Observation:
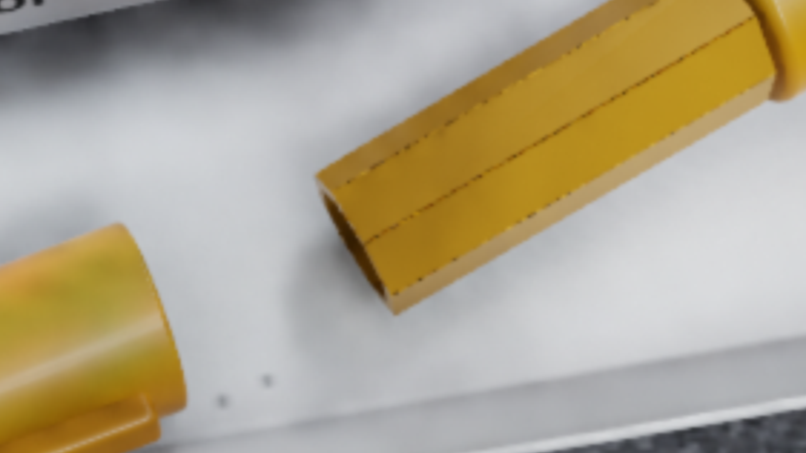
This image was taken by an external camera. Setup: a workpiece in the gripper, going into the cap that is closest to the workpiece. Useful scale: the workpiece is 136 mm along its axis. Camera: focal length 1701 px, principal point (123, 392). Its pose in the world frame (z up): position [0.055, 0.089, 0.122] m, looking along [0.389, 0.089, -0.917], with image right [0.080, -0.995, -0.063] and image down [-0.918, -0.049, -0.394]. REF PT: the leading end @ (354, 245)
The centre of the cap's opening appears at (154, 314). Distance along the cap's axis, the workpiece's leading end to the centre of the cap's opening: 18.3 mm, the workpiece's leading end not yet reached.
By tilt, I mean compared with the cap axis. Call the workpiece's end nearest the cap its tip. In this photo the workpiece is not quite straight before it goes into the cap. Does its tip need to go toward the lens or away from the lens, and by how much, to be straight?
Toward the lens, 7.5°
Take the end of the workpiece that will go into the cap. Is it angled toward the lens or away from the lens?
Away from the lens
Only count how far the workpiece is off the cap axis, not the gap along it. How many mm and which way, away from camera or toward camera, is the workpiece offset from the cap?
3 mm away from the camera.
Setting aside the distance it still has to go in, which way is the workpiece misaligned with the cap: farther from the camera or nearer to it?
Farther
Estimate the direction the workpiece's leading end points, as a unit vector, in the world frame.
[-0.51, 0.84, -0.19]
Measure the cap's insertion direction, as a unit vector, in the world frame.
[-0.42, 0.91, 0.00]
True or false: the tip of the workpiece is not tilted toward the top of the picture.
True
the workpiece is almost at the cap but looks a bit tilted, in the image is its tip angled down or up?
its tip is angled down.
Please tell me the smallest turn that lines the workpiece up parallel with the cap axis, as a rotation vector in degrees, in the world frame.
[10, 5, -7]
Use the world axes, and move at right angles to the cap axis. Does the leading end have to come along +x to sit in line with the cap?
no
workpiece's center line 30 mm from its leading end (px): (668, 62)
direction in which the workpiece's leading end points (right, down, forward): [-0.86, 0.50, 0.06]
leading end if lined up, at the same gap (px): (363, 240)
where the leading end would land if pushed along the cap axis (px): (150, 317)
